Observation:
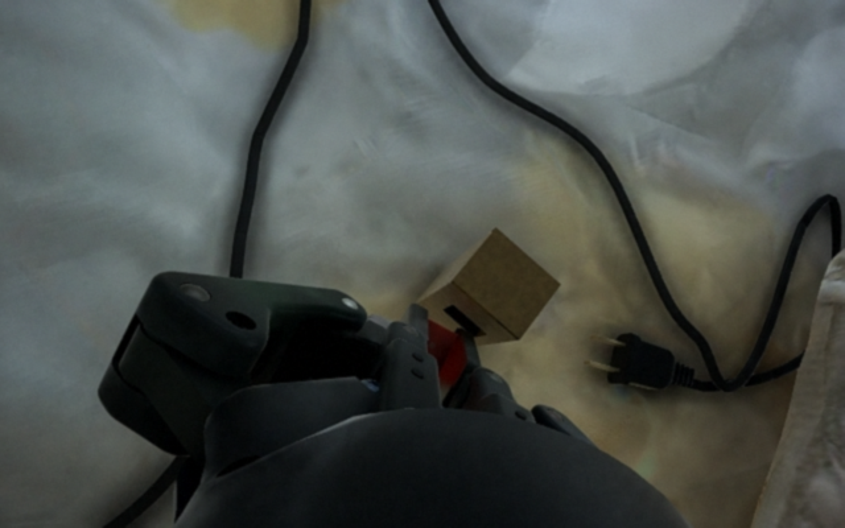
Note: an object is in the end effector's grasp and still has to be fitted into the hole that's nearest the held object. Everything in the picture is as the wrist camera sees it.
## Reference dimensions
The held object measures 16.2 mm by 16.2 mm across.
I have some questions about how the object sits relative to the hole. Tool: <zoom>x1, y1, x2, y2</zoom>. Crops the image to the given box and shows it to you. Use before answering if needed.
<zoom>410, 220, 550, 360</zoom>
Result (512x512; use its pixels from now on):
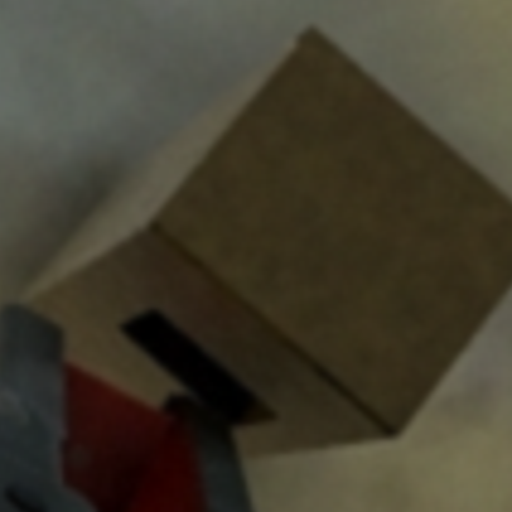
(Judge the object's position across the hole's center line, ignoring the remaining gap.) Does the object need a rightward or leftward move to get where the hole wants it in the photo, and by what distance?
Rightward, 6 mm
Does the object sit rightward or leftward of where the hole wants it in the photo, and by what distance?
Leftward, 6 mm
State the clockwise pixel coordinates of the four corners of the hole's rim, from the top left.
(114, 326), (154, 307), (282, 418), (232, 428)
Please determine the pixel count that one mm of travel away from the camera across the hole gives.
2.3
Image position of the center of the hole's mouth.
(195, 370)
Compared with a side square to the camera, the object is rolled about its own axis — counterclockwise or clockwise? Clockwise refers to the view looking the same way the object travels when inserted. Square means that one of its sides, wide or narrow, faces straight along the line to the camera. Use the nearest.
Clockwise
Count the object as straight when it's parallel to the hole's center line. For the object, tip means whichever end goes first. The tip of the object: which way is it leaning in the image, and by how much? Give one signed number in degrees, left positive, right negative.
12.5°
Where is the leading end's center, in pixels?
(96, 392)
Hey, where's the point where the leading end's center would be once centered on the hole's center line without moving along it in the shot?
(138, 442)
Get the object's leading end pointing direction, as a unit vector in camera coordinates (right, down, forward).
[0.45, -0.84, 0.30]
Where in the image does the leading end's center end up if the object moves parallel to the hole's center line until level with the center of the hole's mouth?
(155, 319)
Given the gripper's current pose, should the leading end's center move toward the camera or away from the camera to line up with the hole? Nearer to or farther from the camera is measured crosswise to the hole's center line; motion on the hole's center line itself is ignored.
Away
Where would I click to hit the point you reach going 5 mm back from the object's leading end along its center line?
(74, 436)
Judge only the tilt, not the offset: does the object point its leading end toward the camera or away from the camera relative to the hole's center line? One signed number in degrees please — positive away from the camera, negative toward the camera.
-0.1
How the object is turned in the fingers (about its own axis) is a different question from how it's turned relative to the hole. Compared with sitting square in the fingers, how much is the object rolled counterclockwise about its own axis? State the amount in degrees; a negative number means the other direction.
+0.8
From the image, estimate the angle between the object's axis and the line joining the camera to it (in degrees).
78.3 degrees
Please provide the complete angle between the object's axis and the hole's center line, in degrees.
12.5 degrees
